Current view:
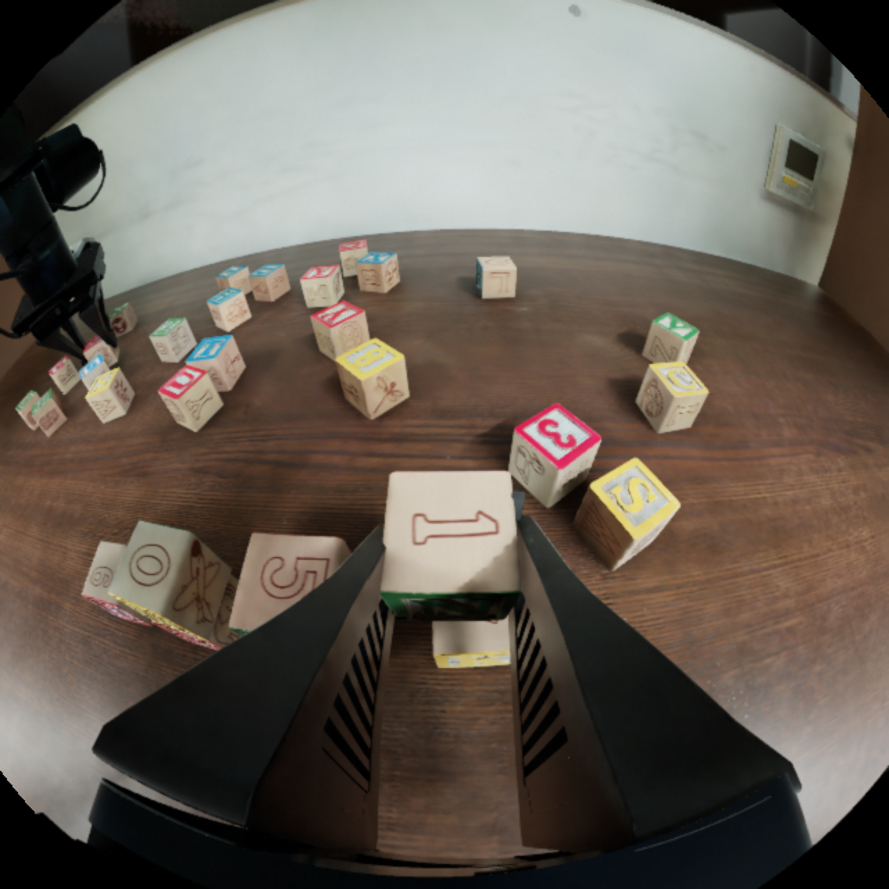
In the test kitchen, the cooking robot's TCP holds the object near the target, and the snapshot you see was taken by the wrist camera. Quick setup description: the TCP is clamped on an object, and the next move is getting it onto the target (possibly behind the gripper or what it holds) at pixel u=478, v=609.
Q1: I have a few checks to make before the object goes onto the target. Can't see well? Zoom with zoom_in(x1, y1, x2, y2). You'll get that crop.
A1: zoom_in(300, 460, 560, 720)
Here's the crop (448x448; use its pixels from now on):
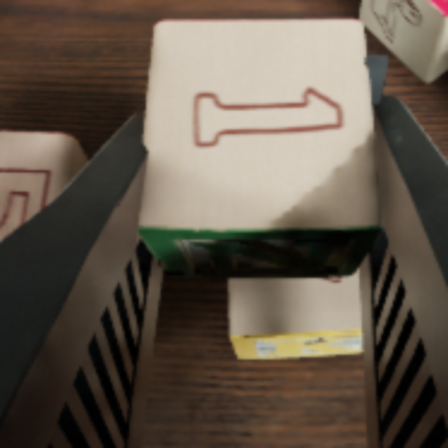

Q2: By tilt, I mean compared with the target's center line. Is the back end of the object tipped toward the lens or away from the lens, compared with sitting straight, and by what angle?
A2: Toward the lens, 4°

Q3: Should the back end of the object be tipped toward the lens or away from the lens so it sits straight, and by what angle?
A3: Away from the lens, 4°

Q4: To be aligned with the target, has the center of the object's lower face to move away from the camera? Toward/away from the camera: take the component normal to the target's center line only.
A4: No

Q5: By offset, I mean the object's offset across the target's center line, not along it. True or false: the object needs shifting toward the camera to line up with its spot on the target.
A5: True
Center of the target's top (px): (308, 258)
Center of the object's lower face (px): (260, 191)
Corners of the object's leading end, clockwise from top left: (177, 110), (344, 109), (353, 277), (167, 277)
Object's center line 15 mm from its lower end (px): (259, 159)
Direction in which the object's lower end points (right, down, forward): [0.03, 0.61, 0.79]
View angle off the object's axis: 19 degrees
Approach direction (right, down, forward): [0.04, 0.66, 0.75]
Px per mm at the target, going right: 5.4
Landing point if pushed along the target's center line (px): (263, 228)
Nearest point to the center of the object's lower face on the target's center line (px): (313, 225)
